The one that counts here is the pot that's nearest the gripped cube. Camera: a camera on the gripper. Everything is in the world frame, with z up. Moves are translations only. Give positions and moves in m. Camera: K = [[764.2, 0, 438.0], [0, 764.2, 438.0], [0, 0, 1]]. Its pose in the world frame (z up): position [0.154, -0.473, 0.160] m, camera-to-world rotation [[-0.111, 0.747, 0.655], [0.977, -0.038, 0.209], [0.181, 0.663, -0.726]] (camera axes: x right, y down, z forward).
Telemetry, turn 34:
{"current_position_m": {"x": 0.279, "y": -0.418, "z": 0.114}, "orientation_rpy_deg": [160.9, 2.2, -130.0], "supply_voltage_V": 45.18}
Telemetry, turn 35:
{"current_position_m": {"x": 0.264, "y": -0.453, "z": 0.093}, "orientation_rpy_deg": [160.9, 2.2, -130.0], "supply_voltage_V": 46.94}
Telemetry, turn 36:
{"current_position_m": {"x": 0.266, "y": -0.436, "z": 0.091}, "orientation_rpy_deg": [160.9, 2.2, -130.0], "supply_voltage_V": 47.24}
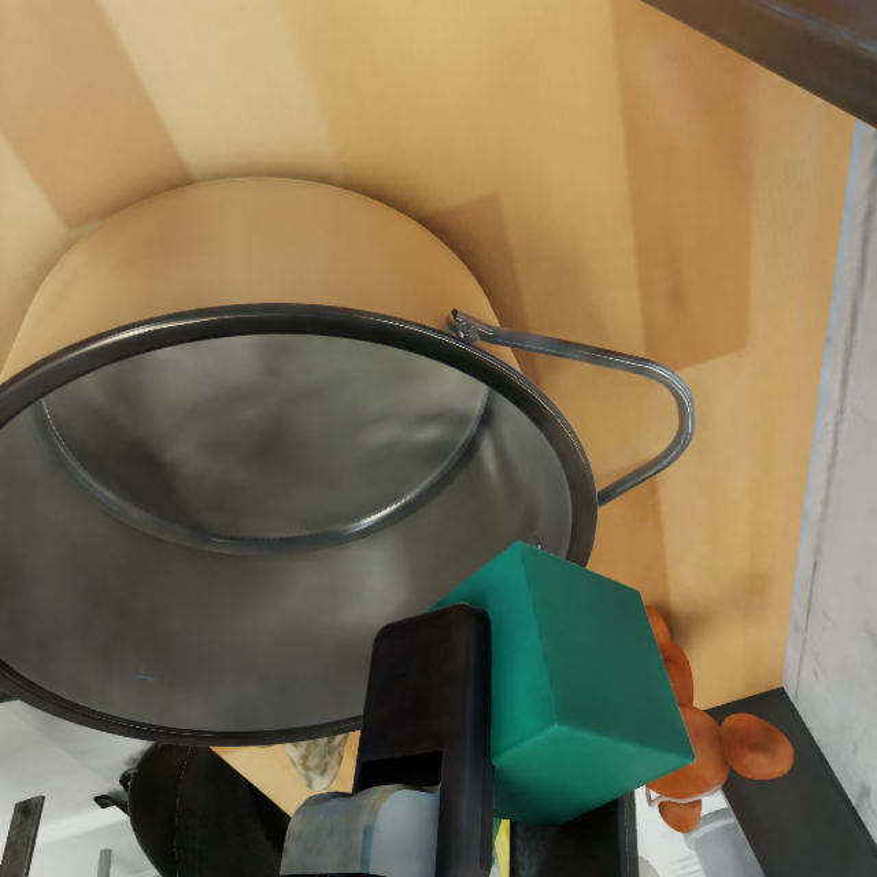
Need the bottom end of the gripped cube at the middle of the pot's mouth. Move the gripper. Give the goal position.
{"x": 0.286, "y": -0.475, "z": 0.067}
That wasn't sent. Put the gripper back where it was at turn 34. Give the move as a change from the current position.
{"x": 0.013, "y": 0.018, "z": 0.023}
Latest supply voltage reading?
47.24 V
